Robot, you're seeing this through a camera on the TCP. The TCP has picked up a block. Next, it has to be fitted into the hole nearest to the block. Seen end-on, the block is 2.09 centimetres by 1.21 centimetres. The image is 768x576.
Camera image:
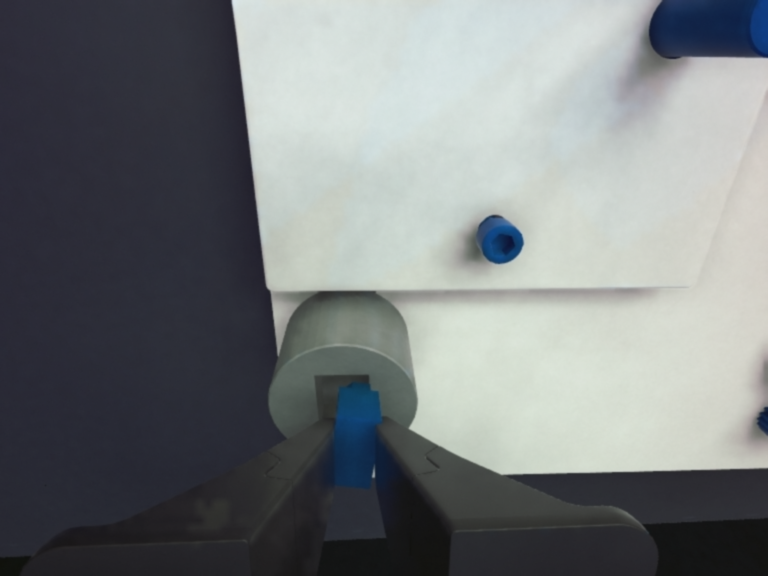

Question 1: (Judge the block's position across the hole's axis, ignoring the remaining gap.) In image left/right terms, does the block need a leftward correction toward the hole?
Yes

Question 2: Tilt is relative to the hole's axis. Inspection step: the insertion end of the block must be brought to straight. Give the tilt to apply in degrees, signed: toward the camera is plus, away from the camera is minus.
15.0°

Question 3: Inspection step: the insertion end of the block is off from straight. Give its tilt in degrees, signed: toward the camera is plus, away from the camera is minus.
-15.0°

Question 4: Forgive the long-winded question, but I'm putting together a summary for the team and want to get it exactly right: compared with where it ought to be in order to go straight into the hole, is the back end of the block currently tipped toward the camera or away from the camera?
Toward

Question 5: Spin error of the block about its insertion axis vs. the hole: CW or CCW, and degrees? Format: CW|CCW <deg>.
CW 9.9

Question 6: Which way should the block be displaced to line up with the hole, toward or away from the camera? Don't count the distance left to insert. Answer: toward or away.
away

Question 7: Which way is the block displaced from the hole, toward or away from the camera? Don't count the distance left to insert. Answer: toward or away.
toward

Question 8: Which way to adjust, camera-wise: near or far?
Far.

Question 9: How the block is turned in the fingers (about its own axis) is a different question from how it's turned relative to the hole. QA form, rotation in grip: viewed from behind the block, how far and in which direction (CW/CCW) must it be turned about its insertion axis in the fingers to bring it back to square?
9.3° CCW

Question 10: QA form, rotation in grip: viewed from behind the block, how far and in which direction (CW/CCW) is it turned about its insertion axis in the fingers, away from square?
9.3° CW
